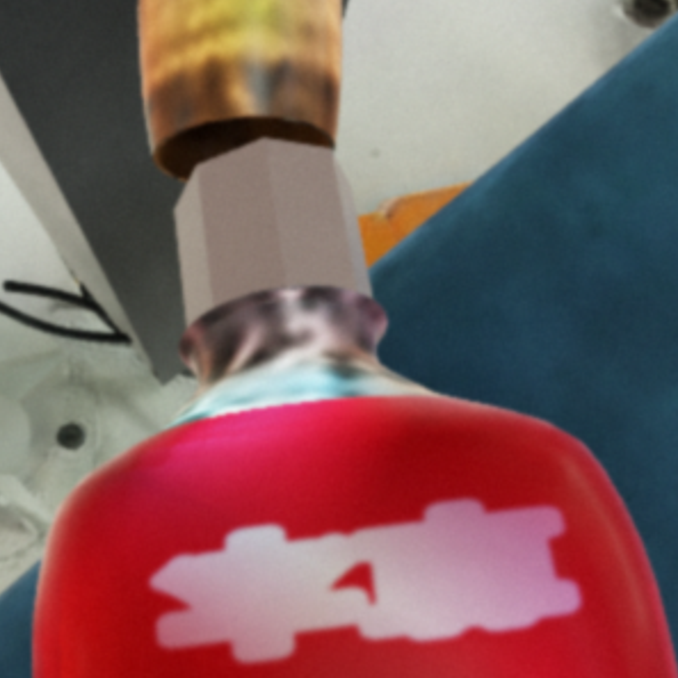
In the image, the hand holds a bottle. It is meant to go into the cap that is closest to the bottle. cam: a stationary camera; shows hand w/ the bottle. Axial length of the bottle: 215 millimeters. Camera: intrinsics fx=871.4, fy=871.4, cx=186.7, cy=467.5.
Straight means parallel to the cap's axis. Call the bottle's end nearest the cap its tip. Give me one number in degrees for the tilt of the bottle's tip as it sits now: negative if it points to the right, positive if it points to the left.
+5.0°

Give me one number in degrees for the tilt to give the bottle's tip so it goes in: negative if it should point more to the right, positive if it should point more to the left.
-5.0°

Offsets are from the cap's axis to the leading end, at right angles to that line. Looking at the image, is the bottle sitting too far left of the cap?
No

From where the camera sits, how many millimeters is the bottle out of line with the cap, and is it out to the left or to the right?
2.6 mm, to the right

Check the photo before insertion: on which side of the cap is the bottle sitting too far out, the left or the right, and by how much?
The right, 2.6 mm

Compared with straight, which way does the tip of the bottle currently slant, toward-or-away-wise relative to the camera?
Away from the camera

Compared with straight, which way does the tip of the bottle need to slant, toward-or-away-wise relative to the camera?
Toward the camera

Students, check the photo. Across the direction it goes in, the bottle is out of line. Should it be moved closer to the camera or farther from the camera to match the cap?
Farther
